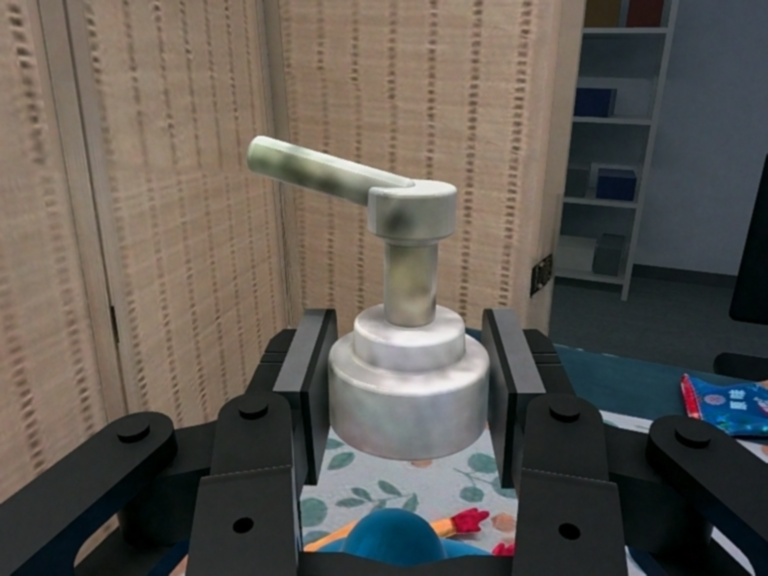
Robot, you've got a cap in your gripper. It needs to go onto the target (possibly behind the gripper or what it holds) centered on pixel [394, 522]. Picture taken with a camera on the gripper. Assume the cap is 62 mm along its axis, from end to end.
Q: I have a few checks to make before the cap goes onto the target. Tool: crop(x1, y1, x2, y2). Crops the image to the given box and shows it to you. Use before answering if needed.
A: crop(270, 156, 690, 576)
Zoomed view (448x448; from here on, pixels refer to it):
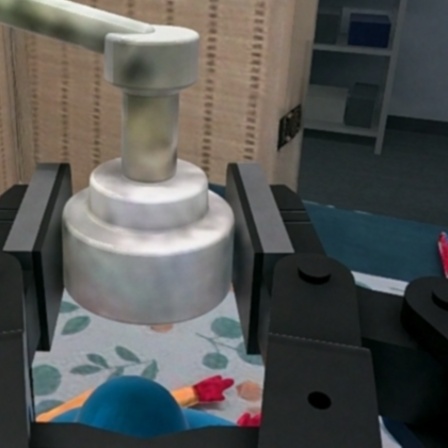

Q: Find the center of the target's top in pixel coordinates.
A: [132, 390]

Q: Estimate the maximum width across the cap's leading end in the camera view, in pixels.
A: 169 px

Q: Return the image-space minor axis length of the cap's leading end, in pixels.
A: 90 px

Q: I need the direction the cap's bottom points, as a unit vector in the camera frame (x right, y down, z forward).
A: [-0.01, 0.94, 0.33]

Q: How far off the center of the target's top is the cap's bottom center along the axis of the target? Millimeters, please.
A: 40.3 mm

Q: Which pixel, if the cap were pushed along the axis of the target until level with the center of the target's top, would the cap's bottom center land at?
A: [140, 424]

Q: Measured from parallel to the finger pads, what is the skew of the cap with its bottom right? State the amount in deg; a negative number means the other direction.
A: -2

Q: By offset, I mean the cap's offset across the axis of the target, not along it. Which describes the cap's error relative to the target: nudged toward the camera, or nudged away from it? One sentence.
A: It's nudged toward the camera.

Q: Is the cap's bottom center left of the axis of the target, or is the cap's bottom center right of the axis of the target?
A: Right

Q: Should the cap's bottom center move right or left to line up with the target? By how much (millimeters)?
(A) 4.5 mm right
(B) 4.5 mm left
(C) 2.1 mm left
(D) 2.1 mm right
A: C

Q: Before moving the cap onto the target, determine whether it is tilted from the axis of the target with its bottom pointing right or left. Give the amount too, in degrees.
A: Right, 1°

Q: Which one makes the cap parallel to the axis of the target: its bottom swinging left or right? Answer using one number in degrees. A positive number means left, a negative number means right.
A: 1
